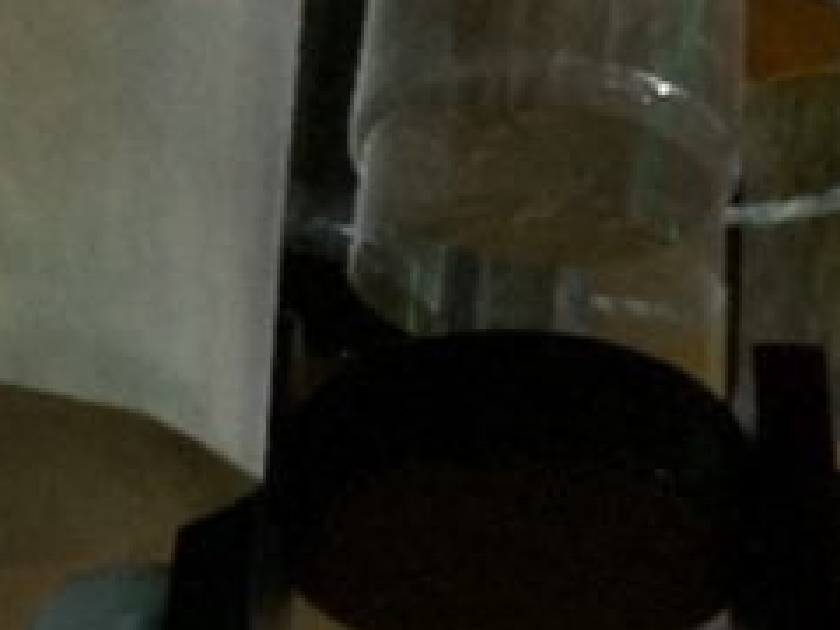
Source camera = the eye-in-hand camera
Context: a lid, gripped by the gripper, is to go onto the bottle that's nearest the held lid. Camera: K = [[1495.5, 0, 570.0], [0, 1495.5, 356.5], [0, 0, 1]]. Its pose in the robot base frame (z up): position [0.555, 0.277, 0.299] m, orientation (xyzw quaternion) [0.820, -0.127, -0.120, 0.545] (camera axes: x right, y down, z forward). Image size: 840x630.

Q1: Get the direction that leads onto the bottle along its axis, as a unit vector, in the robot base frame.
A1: [0.00, 0.00, -1.00]
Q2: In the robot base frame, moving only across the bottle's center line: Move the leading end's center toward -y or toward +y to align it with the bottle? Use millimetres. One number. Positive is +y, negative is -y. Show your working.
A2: Move to the right ≈ 0.4 mm, along [0.92, -0.39, 0.00]
Move away from the viewer ≈ 3.1 mm, along [-0.39, -0.92, 0.00]
y: 0.4 × -0.39 + 3.1 × -0.92 = -3.0 mm
=> -3.0
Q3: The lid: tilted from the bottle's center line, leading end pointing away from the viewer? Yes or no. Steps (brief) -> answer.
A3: If it were straight, the lid would be seen about 72° from end-on
It's seen about 59° from end-on
Its rear end leans 72 - 59 = 13° toward the viewer, so its leading end points away from the viewer
=> Yes
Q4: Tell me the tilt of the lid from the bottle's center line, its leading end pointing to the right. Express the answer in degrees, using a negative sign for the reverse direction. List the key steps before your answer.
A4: Leading end at (518, 461)
10 mm back along its center line: (515, 551)
If it were straight, that would be at (511, 559)
The difference has a component of 3.0 px to the right
At about 10.43 px/mm, that's 3.0 / 10.43 = 0.3 mm
Its rear end leans asin(0.3 / 10) = 2° that way, so its leading end points to the left
=> -2
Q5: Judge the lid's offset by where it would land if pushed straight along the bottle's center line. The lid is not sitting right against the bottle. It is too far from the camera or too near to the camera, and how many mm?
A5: Too near to the camera, by 3.1 mm.
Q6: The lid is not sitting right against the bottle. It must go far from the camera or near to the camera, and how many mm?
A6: Far from the camera, by 3.1 mm.
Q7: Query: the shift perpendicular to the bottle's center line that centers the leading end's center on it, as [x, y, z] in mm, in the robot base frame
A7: [-0.8, -3.1, 0.0]
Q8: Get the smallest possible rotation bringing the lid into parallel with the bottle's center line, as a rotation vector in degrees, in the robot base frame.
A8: [11, -7, 0]
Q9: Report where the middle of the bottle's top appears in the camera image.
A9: (543, 193)
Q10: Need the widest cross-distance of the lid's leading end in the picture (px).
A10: 460
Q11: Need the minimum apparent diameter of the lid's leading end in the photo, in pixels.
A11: 237
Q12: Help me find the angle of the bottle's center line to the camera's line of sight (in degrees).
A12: 62
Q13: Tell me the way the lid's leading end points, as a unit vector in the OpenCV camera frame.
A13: [0.02, -0.82, 0.57]
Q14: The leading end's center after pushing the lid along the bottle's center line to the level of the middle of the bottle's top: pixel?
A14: (540, 179)
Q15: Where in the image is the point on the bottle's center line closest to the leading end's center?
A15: (522, 471)
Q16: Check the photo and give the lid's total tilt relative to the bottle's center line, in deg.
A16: 13
